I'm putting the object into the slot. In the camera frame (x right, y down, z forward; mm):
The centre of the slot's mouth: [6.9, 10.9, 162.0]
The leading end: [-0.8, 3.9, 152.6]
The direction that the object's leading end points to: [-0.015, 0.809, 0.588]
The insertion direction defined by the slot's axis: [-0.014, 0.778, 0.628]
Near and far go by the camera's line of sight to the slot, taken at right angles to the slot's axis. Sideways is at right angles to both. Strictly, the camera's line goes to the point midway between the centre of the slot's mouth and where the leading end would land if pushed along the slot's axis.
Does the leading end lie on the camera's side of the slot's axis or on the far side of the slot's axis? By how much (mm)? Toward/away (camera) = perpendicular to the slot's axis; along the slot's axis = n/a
3 mm to the camera's side
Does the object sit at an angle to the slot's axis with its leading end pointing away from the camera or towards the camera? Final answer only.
Towards
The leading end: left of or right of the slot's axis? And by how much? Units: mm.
8 mm left
